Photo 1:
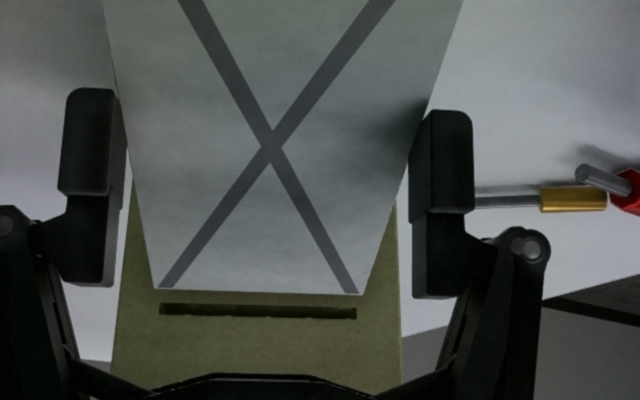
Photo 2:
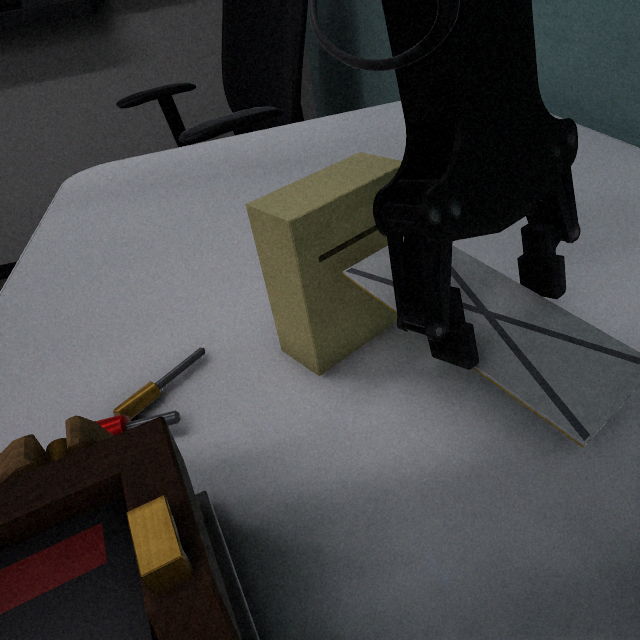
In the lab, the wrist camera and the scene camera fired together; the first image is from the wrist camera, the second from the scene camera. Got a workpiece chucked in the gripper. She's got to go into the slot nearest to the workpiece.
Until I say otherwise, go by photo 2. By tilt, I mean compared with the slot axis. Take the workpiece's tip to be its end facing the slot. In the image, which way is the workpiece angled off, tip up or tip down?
Tip up

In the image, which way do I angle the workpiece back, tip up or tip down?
Tip down

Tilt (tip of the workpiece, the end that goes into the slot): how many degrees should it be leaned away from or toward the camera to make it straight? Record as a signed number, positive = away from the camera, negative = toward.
6°

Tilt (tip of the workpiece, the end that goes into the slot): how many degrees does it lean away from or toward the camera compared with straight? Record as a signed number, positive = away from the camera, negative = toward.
-6°

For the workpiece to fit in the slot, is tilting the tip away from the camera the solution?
Yes

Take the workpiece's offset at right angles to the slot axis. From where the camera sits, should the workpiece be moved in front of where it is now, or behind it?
in front

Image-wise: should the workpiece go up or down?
Up
